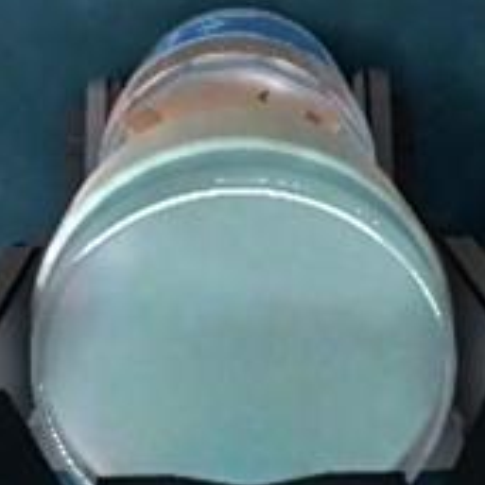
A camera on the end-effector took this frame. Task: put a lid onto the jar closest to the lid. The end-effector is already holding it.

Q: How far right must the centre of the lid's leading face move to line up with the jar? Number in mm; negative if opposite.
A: -0.4

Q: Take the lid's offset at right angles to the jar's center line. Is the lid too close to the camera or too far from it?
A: Too far

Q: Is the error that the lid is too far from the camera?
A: Yes
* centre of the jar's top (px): [235, 206]
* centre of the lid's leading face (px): [237, 287]
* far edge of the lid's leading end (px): [236, 451]
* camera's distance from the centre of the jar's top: 17.9 cm
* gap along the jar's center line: 25.9 mm
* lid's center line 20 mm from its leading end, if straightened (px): [237, 341]
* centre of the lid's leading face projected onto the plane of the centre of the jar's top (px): [237, 234]
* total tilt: 2°
